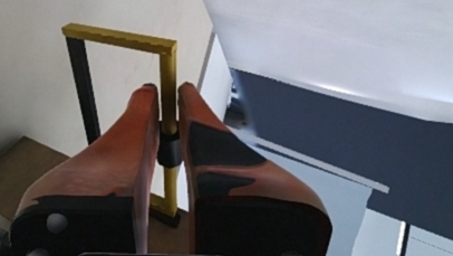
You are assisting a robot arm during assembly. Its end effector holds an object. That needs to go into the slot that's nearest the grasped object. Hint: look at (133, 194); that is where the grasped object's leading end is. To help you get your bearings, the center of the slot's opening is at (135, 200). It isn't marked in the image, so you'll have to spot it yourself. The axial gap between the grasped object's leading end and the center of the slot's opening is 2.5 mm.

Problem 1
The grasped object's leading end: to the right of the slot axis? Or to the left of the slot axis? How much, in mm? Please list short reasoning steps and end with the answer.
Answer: Leading end at (133, 194), slot at (135, 200)
Gap along the axis ≈ 2.5 mm
Pushed straight in, it lands at (133, 197)
Its miss has a component of 1.6 px to the left
Scale that way ≈ 1.64 px/mm
Offset = 1.6 / 1.64 = 1.0 mm
Answer: 1.0 mm left
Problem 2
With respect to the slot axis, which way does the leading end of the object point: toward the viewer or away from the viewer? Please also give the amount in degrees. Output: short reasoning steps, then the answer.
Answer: Leading end at (133, 194)
50 mm back along its center line: (126, 135)
If it were straight, that would be at (134, 133)
The difference has a component of 1.4 px toward the viewer
At about 1.45 px/mm, that's 1.4 / 1.45 = 1.0 mm
Its tail end leans asin(1.0 / 50) = 1° that way, so its leading end points away from the viewer
Answer: 1 deg away
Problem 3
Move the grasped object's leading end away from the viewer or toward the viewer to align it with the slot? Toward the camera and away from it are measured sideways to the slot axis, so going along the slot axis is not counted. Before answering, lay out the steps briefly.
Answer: Leading end at (133, 194), slot at (135, 200)
Gap along the axis ≈ 2.5 mm
Pushed straight in, it lands at (133, 197)
Its miss has a component of 3.8 px away from the viewer
Scale that way ≈ 1.61 px/mm
Offset = 3.8 / 1.61 = 2.4 mm
Answer: Toward
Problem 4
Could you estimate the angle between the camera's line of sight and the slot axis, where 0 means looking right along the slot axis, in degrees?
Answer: 33
